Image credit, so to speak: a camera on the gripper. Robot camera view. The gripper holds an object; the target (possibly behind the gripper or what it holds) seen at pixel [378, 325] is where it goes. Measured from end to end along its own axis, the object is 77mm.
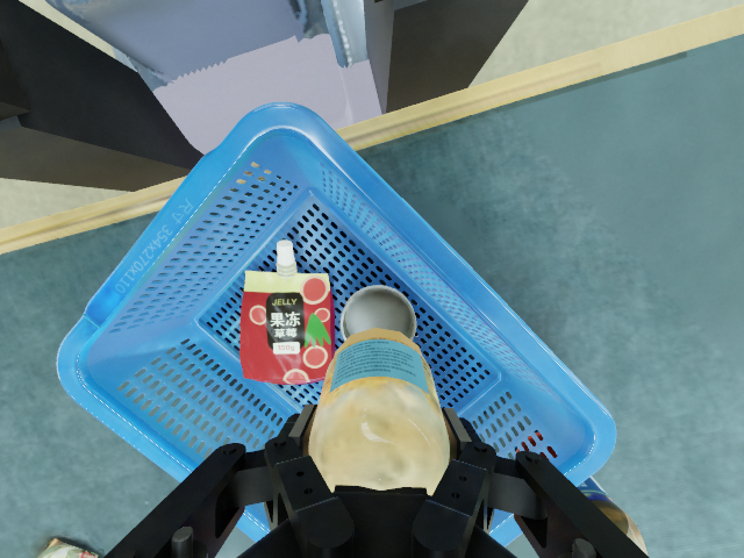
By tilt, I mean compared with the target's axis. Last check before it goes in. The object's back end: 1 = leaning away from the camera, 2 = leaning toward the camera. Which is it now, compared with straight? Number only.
1
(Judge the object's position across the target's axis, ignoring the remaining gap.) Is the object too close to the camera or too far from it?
Too far
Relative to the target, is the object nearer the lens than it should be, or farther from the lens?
Farther
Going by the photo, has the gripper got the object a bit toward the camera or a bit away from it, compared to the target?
A bit away from the camera, 3.7 mm.
